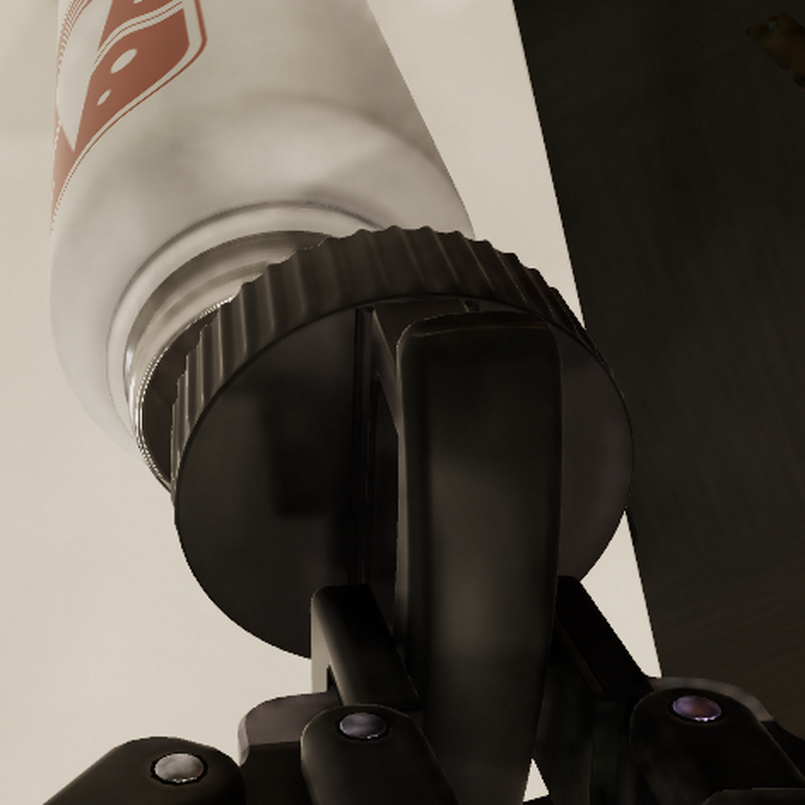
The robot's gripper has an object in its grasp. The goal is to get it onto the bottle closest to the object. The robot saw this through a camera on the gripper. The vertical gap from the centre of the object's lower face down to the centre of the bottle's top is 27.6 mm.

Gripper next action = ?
Tilt the object's tail end 4° away from the viewer, pivoting on its leading end. Shift the object 15.6 mm to the left and 15.9 mm away from the viewer. Then guide it straight on.

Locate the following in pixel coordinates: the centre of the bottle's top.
(288, 416)

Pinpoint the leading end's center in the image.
(382, 419)

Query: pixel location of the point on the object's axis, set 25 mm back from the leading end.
(409, 513)

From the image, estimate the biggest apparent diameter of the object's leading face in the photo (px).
425

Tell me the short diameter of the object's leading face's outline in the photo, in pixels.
348

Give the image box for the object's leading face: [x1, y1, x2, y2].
[172, 224, 589, 579]

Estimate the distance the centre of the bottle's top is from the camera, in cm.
24.2 cm
